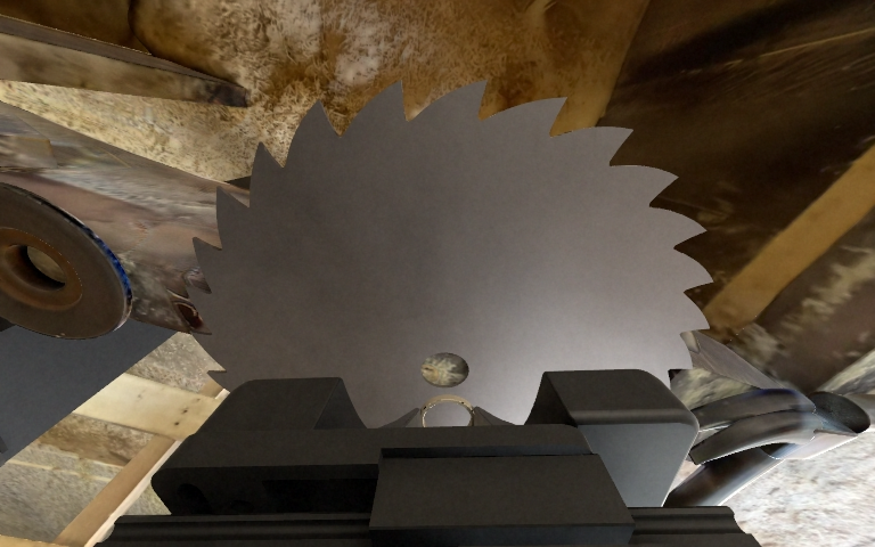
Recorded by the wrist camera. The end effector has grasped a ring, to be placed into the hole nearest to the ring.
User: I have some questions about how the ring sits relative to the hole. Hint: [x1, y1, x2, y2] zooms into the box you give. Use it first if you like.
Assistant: [350, 320, 490, 460]
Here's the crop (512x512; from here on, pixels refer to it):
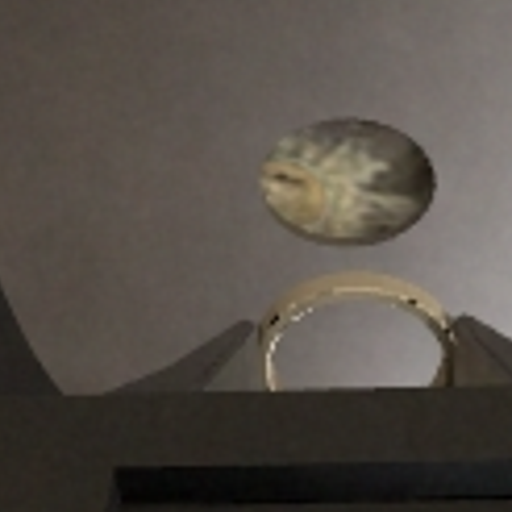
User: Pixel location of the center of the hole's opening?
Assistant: (347, 185)
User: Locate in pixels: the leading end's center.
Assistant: (356, 350)
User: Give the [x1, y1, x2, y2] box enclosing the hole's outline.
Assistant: [259, 118, 435, 247]
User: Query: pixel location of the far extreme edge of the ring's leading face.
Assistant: (357, 425)
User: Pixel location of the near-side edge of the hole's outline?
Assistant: (345, 117)
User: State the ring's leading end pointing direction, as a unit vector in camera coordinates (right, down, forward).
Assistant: [0.01, -0.35, 0.94]
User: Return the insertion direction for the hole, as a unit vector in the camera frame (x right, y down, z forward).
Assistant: [0.01, -0.45, 0.89]
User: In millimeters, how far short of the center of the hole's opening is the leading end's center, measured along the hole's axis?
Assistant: 29 mm
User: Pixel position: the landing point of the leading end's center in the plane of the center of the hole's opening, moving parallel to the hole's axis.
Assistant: (352, 196)
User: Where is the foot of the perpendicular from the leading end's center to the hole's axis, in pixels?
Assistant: (350, 338)
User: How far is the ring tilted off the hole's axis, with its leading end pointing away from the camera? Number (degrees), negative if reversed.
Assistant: 6
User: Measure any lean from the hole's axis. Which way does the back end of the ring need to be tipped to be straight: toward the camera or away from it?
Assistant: The back end needs to be tipped away from the camera.
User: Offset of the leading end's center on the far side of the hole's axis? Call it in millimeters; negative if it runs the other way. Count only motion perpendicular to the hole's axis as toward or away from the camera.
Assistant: 3
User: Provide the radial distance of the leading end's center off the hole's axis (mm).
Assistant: 3 mm
